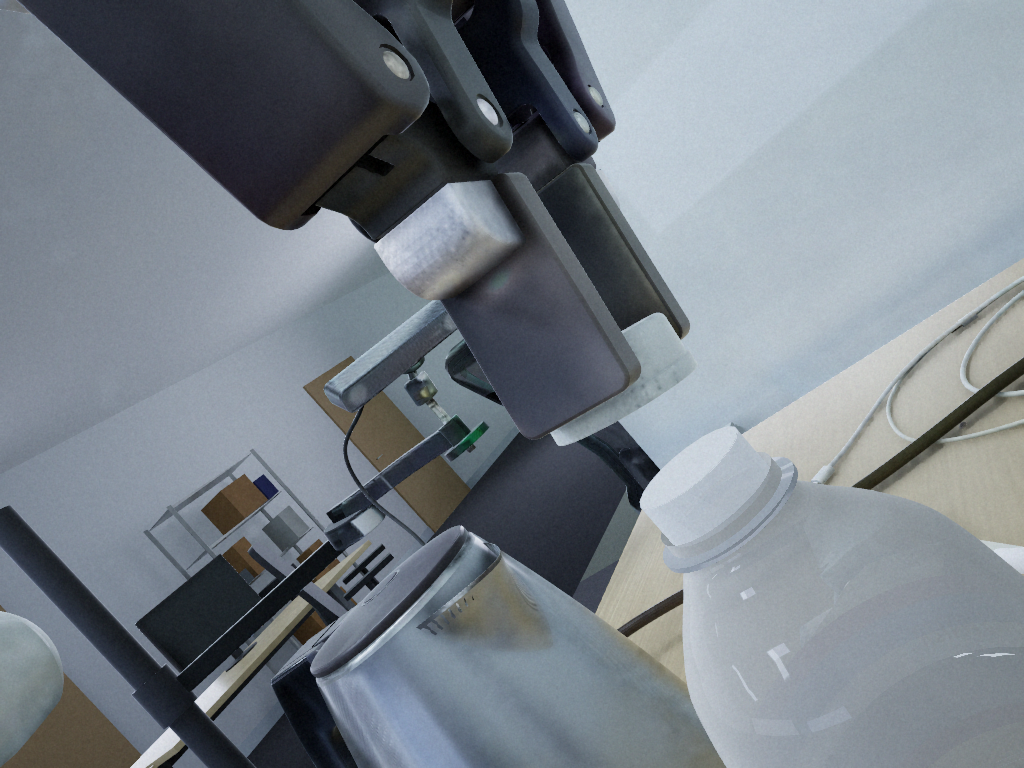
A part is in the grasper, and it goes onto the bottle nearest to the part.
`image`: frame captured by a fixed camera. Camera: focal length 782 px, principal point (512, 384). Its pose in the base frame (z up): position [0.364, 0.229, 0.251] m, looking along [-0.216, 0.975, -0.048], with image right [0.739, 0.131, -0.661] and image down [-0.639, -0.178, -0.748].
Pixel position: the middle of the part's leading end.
(627, 405)
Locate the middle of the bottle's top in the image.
(686, 466)
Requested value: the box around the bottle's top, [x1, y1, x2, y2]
[639, 426, 737, 508]
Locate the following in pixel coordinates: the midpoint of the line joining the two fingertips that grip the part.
(613, 381)
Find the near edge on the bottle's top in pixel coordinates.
(699, 480)
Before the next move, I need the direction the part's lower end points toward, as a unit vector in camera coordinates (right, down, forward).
[0.51, 0.86, 0.01]
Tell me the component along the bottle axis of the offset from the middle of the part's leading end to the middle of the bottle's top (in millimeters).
16.0 mm
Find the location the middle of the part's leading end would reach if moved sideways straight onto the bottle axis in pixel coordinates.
(629, 400)
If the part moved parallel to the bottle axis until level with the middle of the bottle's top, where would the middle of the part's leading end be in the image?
(686, 472)
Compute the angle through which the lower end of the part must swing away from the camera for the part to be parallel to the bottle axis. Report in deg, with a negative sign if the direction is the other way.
3
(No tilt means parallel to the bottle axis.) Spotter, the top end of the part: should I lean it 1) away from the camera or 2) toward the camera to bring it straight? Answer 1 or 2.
2
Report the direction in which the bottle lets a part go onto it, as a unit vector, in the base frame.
[0.00, 0.00, -1.00]
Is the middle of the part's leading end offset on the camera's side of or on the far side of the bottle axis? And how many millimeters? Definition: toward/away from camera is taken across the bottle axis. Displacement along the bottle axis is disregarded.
Camera's side, 2.8 mm
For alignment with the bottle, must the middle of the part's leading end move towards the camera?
No
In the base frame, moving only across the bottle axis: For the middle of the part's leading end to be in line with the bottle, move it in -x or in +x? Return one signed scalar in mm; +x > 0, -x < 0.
0.5
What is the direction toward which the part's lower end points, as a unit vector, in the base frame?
[-0.17, -0.08, -0.98]
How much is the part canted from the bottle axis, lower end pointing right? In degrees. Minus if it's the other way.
-10
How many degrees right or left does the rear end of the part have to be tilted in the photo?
10° left.
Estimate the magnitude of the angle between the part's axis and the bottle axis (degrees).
11°
